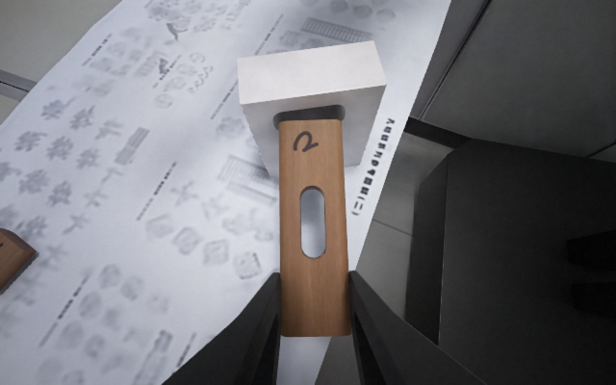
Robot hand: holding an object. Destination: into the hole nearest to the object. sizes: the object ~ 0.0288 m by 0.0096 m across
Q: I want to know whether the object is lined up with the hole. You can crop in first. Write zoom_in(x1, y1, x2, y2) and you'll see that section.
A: zoom_in(170, 45, 510, 385)
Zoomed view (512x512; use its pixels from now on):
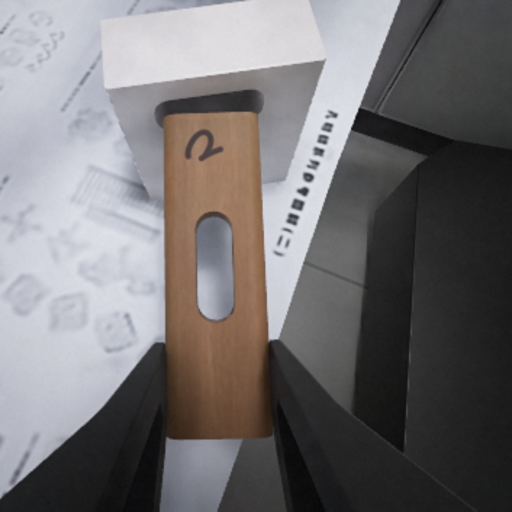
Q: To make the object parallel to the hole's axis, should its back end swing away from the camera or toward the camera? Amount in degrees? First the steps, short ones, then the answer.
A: If it were straight, the object would be seen about 55° from end-on
It's seen about 67° from end-on
Its back end leans 67 - 55 = 12° away from the camera, so its leading end points toward the camera
So: toward, 12°
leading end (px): (210, 119)
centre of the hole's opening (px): (209, 110)
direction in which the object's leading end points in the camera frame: [-0.03, -0.99, 0.15]
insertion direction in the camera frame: [-0.14, -0.92, 0.36]
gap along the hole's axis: 3.5 mm
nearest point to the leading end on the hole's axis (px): (211, 120)
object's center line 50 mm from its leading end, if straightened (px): (238, 279)
